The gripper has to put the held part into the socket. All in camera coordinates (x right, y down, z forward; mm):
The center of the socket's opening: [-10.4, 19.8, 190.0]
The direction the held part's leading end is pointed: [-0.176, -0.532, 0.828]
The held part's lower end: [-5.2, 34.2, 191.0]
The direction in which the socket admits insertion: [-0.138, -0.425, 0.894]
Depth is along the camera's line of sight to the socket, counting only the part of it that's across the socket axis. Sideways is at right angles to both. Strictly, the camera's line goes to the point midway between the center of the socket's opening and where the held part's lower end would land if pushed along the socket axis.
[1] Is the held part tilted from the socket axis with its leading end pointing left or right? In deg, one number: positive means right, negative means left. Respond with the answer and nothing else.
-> -1
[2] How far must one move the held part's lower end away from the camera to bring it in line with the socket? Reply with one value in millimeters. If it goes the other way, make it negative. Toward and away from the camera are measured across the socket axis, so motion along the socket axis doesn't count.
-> -13.9
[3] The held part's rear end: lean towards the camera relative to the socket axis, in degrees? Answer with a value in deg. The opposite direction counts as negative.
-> -7
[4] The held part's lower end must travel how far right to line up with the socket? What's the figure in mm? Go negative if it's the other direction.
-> -2.6
